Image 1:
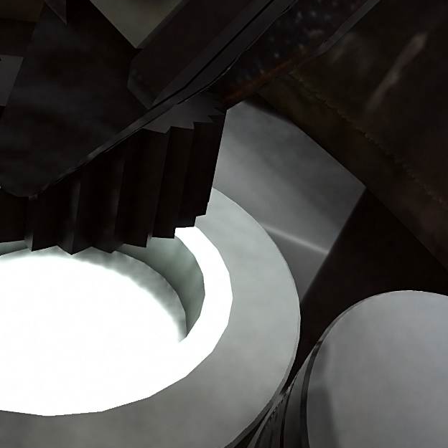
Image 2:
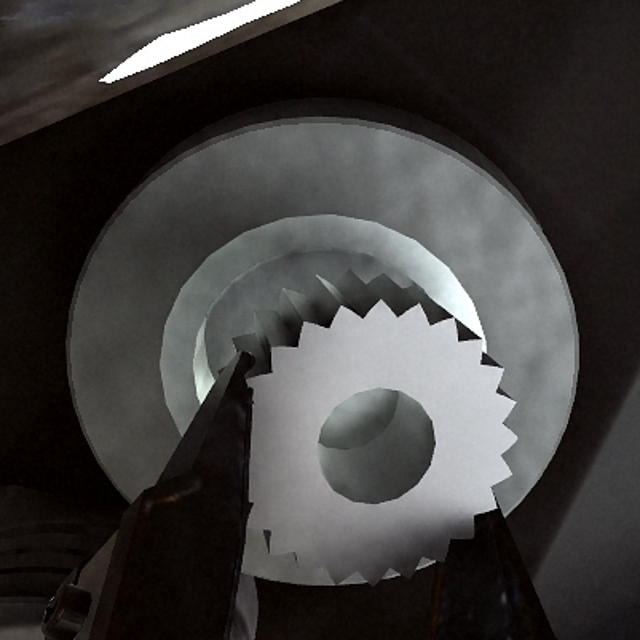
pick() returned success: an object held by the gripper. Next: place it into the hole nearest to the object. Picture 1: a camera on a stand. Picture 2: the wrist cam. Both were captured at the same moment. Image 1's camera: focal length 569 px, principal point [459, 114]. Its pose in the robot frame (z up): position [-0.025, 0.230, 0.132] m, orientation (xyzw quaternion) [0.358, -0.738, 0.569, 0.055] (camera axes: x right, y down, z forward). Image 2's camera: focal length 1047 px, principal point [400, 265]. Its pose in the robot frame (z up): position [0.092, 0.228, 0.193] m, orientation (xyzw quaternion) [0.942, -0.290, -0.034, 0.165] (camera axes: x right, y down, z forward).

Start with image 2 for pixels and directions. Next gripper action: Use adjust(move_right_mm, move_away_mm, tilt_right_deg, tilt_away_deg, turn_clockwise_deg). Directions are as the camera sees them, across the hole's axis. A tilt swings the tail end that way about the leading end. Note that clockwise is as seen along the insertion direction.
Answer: adjust(-3.7, 4.0, -11, 9, 0)
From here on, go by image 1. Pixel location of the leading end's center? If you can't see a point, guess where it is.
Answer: [91, 194]
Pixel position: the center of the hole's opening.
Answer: [86, 280]
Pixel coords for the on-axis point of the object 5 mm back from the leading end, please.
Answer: [95, 169]
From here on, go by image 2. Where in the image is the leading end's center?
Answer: [346, 398]
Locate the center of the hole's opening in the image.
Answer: [324, 371]
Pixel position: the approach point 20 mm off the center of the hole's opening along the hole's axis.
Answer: [319, 429]
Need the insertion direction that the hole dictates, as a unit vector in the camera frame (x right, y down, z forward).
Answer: [-0.03, -0.33, 0.94]
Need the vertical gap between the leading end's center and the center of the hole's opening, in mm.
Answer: 17.5
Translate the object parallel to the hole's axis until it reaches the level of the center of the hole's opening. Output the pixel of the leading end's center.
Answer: [348, 350]
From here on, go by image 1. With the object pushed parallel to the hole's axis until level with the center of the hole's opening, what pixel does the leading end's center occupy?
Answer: [67, 262]
